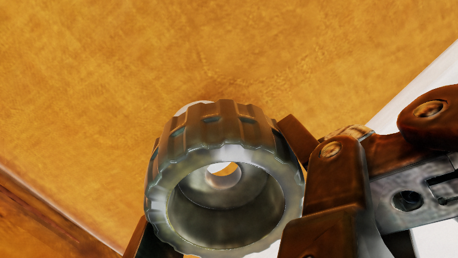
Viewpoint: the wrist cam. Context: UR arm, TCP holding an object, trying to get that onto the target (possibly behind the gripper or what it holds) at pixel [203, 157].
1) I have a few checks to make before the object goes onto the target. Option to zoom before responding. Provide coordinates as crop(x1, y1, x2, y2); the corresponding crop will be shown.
crop(110, 58, 310, 258)
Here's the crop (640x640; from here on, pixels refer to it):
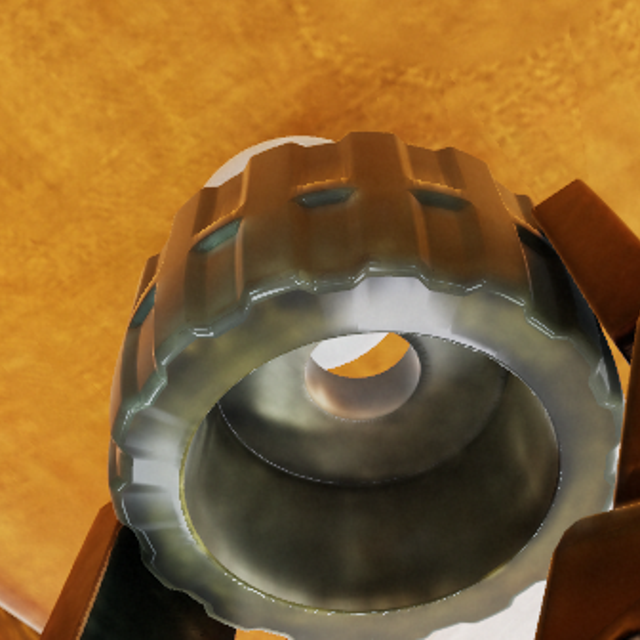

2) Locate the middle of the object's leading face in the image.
(358,330)

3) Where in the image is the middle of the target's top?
(299,317)

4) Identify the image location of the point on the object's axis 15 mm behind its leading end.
(365,401)

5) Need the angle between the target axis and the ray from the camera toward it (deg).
33°

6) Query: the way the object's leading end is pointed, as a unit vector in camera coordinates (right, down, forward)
[-0.08, -0.48, 0.87]

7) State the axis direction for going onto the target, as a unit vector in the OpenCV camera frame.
[-0.07, -0.46, 0.89]

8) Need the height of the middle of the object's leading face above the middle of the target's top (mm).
1 mm

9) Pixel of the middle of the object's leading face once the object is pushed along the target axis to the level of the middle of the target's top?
(357,327)

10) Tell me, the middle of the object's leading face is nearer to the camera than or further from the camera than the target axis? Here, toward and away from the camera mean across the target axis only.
Further

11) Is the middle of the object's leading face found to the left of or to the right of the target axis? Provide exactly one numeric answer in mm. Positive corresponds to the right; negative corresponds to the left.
+8

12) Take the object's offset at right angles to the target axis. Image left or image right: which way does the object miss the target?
Image right

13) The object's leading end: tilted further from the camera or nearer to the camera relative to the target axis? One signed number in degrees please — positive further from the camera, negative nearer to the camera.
-1

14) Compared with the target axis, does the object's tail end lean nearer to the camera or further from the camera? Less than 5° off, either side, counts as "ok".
ok
